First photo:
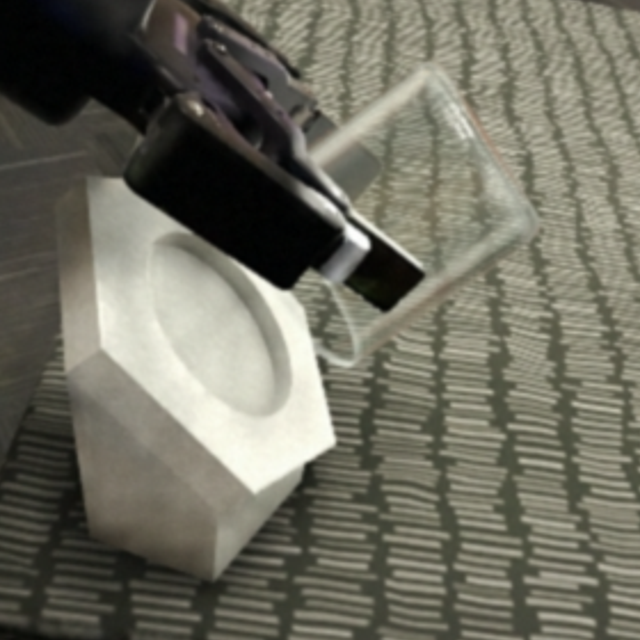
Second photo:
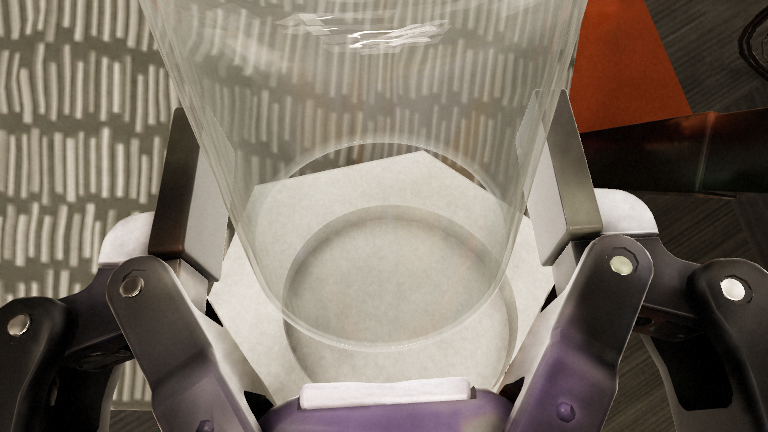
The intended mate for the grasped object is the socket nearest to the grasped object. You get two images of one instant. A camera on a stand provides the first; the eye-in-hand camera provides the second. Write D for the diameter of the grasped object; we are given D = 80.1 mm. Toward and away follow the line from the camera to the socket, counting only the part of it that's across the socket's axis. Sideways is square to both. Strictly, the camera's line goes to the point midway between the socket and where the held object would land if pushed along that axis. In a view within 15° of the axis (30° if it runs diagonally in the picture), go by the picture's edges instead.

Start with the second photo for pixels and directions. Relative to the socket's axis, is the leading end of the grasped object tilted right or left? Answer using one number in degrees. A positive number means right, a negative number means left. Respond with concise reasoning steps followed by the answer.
Leading end at (380, 229)
50 mm back along its center line: (373, 102)
If it were straight, that would be at (403, 106)
The difference has a component of 29.7 px left
At about 4.35 px/mm, that's 29.7 / 4.35 = 6.8 mm
Its back end leans asin(6.8 / 50) = 8° that way, so its leading end points right
Final answer: 8

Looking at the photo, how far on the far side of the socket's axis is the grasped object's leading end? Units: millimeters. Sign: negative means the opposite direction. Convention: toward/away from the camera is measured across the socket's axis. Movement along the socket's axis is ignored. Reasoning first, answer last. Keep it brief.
The second photo: leading end at (380, 229), socket at (402, 298)
The first photo: leading end at (296, 283), socket at (225, 322)
Let g be the gap along the axis, d the offset away from the second photo's camera, and s the offset to the right in the second photo
s ≈ -12.7 mm
In the second photo it looks 18.2 mm out along the axis: 0.46 g + 0.88 d + 0.07 s = 18.2
In the first photo it looks 32.9 mm out along the axis: 0.87 g + 0.13 d - 0.48 s = 32.9
Solving: g = 29.9 mm, d = 6.1 mm
Final answer: 6.1
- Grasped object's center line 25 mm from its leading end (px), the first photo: (346, 248)
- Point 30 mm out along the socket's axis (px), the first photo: (281, 286)
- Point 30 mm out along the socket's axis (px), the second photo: (416, 254)
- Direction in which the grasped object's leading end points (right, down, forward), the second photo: [0.02, 0.60, 0.80]
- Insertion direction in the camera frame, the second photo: [-0.11, 0.59, 0.80]
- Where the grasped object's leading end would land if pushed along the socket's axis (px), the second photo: (371, 275)
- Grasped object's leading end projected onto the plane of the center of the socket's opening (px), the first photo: (242, 319)
